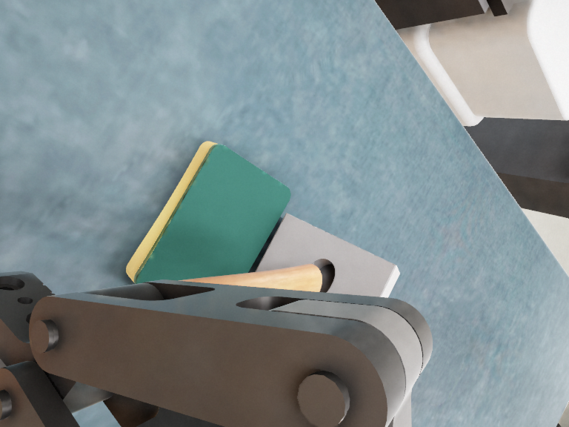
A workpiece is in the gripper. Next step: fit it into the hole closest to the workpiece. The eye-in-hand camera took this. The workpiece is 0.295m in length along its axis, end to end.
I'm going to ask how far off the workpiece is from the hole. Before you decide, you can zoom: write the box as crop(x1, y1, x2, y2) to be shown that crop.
crop(260, 220, 360, 320)
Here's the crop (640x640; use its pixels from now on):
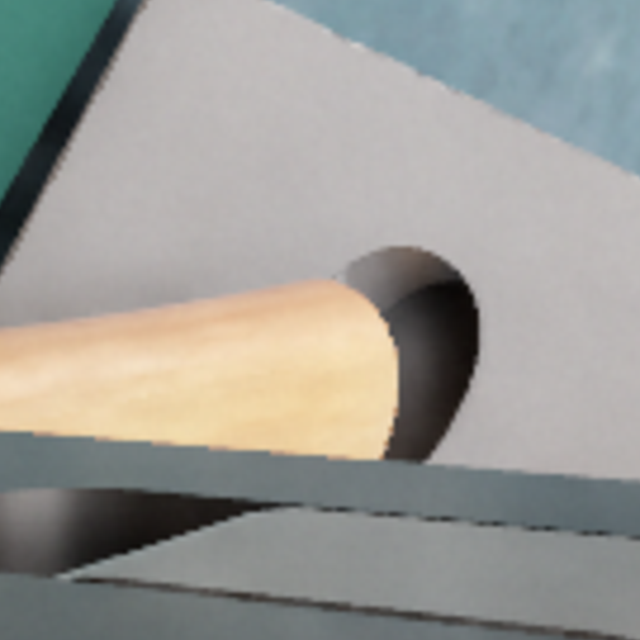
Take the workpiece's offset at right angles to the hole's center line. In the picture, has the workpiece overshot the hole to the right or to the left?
It has overshot to the left.
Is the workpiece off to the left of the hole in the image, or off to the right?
It's off to the left.
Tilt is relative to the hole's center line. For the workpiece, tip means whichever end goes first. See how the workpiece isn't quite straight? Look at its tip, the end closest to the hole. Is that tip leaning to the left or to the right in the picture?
Right
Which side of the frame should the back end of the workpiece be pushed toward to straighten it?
Right
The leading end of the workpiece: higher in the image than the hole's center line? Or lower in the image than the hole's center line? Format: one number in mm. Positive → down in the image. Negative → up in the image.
7
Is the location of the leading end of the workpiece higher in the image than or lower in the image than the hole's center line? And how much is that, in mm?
Lower, 7 mm
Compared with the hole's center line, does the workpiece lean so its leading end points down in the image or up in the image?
Up
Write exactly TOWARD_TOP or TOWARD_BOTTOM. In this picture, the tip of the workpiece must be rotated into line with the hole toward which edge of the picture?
TOWARD_BOTTOM
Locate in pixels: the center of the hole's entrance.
(373, 371)
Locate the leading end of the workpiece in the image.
(305, 411)
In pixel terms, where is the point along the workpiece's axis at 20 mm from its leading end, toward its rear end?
(208, 435)
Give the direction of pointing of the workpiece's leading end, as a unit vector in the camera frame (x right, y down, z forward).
[0.51, 0.04, 0.86]
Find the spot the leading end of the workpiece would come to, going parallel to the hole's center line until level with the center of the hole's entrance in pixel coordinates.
(366, 434)
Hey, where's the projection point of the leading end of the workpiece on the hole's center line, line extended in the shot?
(313, 343)
